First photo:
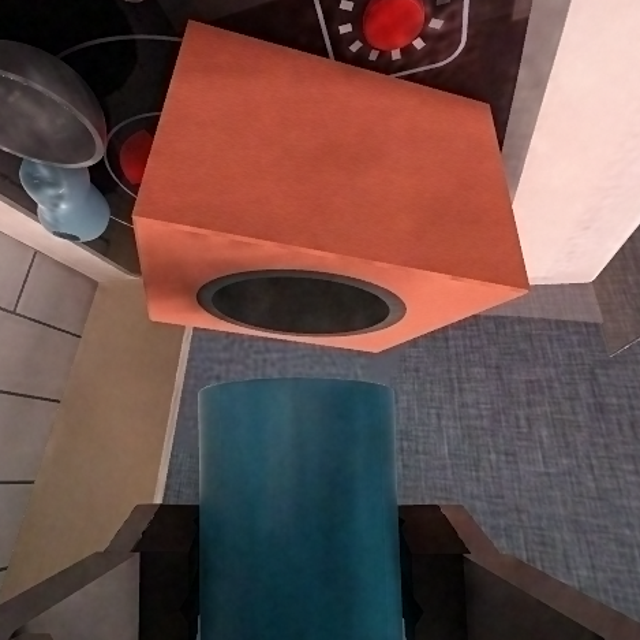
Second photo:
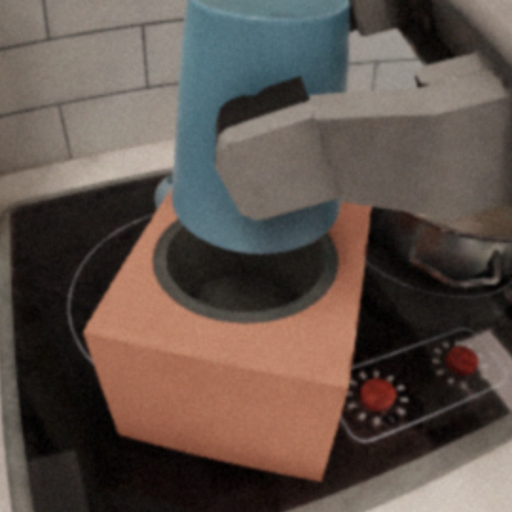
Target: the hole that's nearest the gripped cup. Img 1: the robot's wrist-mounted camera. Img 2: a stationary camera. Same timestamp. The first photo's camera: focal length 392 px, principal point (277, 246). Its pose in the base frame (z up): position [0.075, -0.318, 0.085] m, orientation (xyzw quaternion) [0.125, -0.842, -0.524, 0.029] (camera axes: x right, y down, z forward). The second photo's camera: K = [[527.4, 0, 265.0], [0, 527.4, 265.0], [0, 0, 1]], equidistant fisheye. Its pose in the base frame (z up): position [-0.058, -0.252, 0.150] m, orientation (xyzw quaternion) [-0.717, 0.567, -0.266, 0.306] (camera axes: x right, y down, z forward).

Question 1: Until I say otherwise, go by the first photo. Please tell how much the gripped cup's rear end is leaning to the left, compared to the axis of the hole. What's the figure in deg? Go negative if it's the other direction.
-5

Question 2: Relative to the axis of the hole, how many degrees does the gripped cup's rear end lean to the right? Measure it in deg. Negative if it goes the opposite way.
5

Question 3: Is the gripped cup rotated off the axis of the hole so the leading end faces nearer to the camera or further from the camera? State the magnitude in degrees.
1° further

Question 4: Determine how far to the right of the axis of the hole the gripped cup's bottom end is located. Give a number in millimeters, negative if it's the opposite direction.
0.2

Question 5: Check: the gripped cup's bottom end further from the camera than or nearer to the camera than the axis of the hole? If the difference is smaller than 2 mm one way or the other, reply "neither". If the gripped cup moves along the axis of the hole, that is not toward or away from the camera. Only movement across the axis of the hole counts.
Nearer
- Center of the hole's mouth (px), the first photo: (299, 310)
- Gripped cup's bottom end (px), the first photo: (295, 393)
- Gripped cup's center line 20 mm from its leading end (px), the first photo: (297, 500)
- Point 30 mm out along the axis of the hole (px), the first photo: (291, 444)
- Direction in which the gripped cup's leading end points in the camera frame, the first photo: [0.00, -0.88, 0.47]
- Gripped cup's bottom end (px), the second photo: (256, 194)
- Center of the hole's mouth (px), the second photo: (245, 253)
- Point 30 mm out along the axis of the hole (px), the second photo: (247, 159)
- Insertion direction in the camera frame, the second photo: [-0.04, 0.74, 0.67]
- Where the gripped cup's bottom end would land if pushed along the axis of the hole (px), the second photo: (254, 253)
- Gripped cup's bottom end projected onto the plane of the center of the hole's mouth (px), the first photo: (300, 307)
